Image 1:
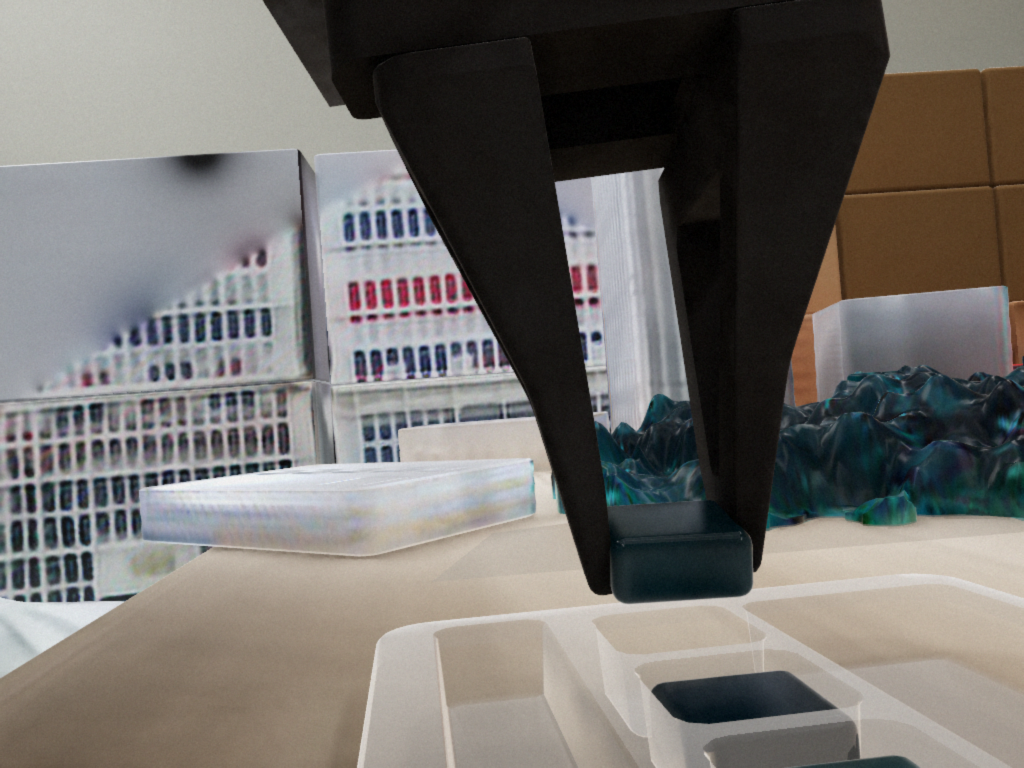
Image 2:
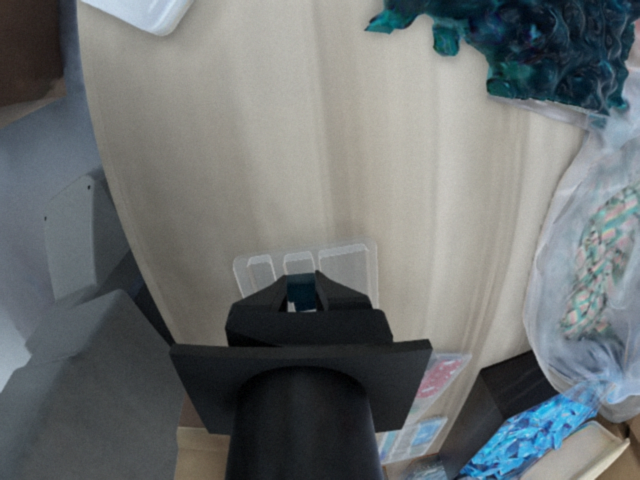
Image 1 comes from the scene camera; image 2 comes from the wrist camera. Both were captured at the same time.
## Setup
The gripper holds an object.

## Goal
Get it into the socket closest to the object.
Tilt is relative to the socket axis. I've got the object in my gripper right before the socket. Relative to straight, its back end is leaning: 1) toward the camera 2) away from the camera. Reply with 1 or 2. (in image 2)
2

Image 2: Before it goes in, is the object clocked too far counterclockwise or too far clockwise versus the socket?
clockwise

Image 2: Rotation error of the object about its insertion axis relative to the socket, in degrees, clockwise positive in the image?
+5.8

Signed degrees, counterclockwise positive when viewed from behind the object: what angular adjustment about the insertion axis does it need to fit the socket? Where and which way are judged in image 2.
+5.8

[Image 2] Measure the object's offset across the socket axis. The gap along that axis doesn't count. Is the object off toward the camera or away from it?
away

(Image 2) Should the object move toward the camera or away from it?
toward
